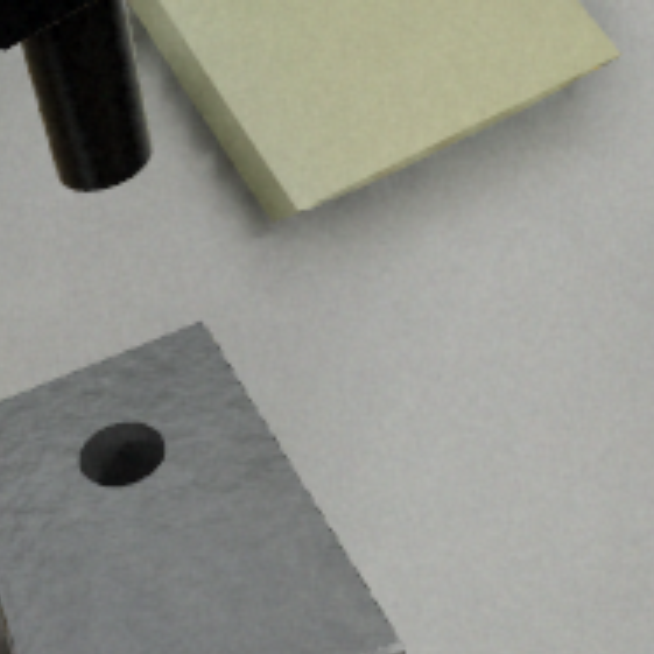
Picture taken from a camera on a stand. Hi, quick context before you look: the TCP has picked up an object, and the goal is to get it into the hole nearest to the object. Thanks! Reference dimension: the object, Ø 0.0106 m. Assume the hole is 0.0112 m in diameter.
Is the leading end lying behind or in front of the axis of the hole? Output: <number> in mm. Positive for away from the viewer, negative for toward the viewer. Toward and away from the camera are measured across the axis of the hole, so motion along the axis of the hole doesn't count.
9.4
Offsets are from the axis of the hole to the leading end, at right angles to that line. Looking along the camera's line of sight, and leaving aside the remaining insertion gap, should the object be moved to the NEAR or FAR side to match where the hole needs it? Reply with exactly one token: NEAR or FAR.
NEAR
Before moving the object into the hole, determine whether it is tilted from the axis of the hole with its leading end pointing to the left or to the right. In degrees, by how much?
right, 2°
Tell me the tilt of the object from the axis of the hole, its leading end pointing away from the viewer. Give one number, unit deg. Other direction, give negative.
0
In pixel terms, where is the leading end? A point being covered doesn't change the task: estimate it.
[105, 161]
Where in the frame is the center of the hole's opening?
[121, 453]
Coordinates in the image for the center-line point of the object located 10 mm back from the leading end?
[84, 76]
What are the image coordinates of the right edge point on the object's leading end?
[153, 145]
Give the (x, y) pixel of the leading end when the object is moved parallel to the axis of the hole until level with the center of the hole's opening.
[152, 393]
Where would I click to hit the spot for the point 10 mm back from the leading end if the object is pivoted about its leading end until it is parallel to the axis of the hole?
[87, 75]
